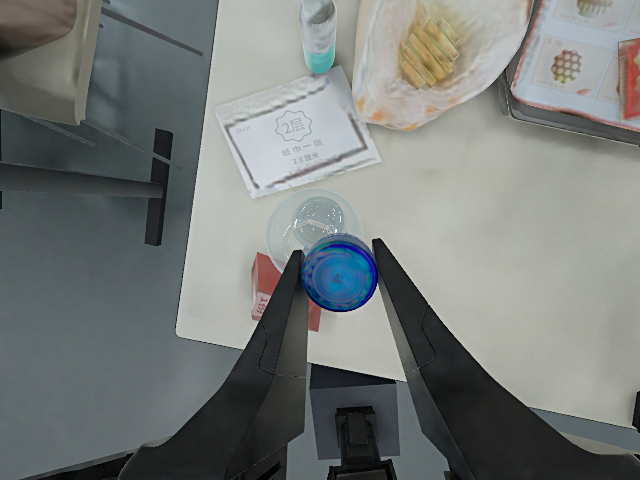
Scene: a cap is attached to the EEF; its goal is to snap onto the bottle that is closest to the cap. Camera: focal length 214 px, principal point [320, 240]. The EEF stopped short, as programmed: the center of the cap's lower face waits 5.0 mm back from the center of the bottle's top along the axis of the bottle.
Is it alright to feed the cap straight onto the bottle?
Not yet. Tilt the cap's rear end 5° right and 5° up in the image, pivoting on its leading end. Shift the cap 14.8 mm left and 7.3 mm up in the image. Then guide it straight on.
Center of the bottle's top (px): [309, 248]
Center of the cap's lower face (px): [339, 265]
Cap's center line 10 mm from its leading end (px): [339, 274]
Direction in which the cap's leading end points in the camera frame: [0.12, -0.25, 0.96]
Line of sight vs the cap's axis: 21°
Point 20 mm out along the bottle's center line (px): [305, 258]
